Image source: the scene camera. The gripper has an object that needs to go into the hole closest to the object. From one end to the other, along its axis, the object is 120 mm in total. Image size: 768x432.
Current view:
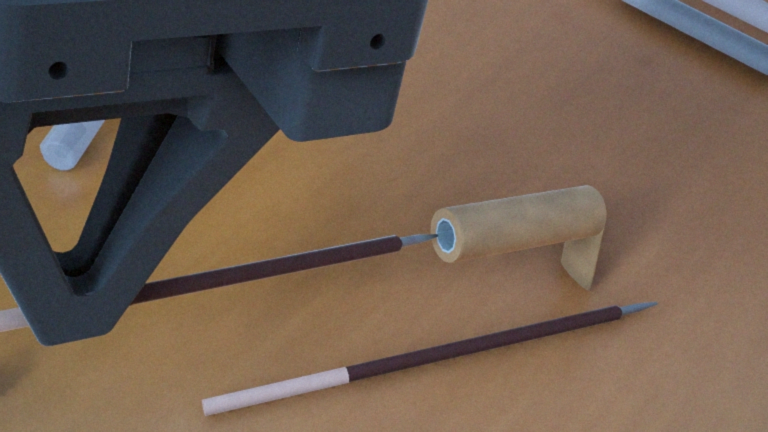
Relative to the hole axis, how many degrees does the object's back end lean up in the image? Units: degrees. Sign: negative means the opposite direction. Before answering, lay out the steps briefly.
Leading end at (438, 235)
50 mm back along its center line: (249, 272)
If it were straight, that would be at (247, 267)
The difference has a component of 4.7 px down in the image
At about 4.63 px/mm, that's 4.7 / 4.63 = 1.0 mm
Its back end leans asin(1.0 / 50) = 1° that way, so its leading end points up in the image
Final answer: -1
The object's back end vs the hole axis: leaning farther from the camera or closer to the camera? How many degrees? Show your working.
Leading end at (438, 235)
50 mm back along its center line: (249, 272)
If it were straight, that would be at (247, 267)
The difference has a component of 0.7 px closer to the camera
At about 1.9 px/mm, that's 0.7 / 1.9 = 0.4 mm
Its back end leans asin(0.4 / 50) = 0° that way
Final answer: 0°
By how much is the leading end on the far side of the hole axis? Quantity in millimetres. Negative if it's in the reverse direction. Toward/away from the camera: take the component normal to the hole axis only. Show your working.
Leading end at (438, 235), hole at (445, 235)
Gap along the axis ≈ 0.6 mm
Pushed straight in, it lands at (440, 234)
Its miss has a component of 4.9 px farther from the camera
Scale that way ≈ 2.33 px/mm
Offset = 4.9 / 2.33 = 2.1 mm
Final answer: 2.1
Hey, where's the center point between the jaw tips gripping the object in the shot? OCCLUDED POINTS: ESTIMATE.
(70, 330)
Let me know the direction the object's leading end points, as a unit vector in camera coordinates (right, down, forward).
[0.84, -0.15, 0.52]
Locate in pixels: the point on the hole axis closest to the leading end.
(443, 236)
